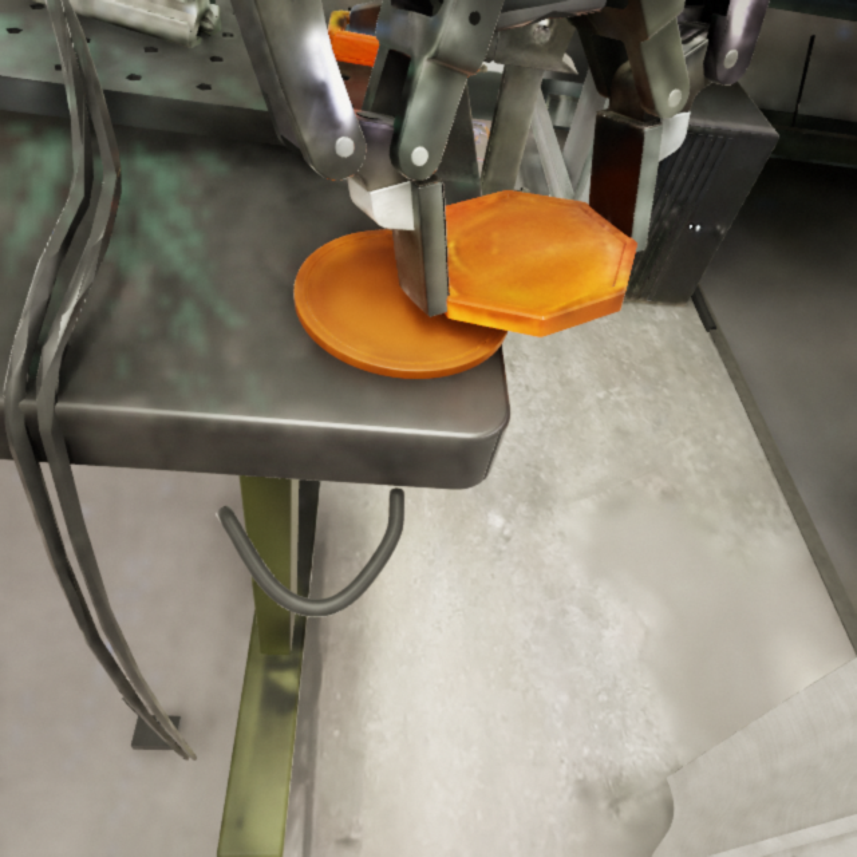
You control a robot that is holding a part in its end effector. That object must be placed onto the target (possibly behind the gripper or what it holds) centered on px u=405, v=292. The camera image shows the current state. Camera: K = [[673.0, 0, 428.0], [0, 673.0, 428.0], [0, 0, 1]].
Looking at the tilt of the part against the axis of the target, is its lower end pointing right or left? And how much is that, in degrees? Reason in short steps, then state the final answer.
Lower end at (521, 266)
10 mm back along its center line: (524, 237)
If it were straight, that would be at (529, 238)
The difference has a component of 5.2 px left
At about 3.38 px/mm, that's 5.2 / 3.38 = 1.5 mm
Its top leans asin(1.5 / 10) = 9° that way, so its lower end points right
So: 9° right
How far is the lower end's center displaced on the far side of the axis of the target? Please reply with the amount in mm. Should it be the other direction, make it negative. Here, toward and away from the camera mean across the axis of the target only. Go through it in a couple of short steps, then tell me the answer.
Lower end at (521, 266), target at (405, 292)
Gap along the axis ≈ 9.7 mm
Pushed straight on, it lands at (513, 291)
Its miss has a component of 25.1 px away from the camera
Scale that way ≈ 1.99 px/mm
Offset = 25.1 / 1.99 = 12.6 mm
So: 12.6
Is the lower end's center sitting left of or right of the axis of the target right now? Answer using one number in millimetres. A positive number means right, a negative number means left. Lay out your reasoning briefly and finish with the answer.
Lower end at (521, 266), target at (405, 292)
Gap along the axis ≈ 9.7 mm
Pushed straight on, it lands at (513, 291)
Its miss has a component of 105.0 px right
Scale that way ≈ 3.21 px/mm
Offset = 105.0 / 3.21 = 32.7 mm
So: 32.7
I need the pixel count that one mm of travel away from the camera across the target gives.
2.1
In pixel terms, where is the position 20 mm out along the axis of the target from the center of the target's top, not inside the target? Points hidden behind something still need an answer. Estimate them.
(413, 236)
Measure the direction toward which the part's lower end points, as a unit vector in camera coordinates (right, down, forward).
[0.01, 0.66, 0.75]
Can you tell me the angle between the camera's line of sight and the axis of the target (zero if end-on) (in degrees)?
52
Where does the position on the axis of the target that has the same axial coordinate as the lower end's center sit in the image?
(409, 266)
